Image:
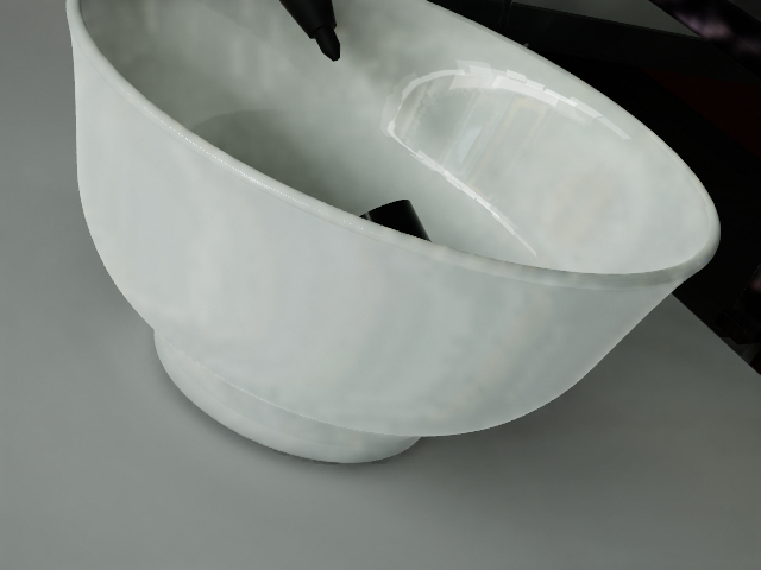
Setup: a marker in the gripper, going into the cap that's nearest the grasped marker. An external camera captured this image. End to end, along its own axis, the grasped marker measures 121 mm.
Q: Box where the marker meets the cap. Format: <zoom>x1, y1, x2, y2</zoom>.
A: <zoom>270, 0, 610, 340</zoom>
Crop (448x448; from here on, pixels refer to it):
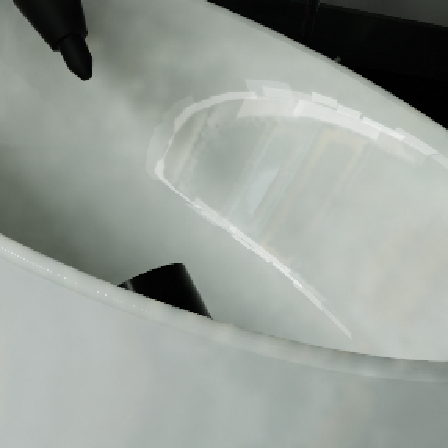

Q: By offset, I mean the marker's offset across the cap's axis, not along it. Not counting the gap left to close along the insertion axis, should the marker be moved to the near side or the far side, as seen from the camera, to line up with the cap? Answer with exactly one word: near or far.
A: far

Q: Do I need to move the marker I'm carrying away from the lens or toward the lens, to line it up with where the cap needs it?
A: I need to move it away from the lens.

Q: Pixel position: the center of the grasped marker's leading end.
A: (88, 79)

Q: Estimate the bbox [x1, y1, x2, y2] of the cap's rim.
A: [96, 266, 178, 307]

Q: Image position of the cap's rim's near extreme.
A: (133, 279)

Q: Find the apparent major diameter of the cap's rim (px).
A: 90 px

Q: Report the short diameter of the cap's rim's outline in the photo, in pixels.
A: 18 px

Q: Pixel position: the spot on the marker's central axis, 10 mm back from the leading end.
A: (60, 22)

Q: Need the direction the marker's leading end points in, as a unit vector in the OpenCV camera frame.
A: [0.42, 0.89, -0.16]

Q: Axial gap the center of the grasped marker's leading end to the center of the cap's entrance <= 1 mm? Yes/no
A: No

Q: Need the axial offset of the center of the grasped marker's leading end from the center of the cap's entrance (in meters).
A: 0.0316 m

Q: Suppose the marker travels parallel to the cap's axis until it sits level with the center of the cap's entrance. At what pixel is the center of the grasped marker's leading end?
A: (176, 266)
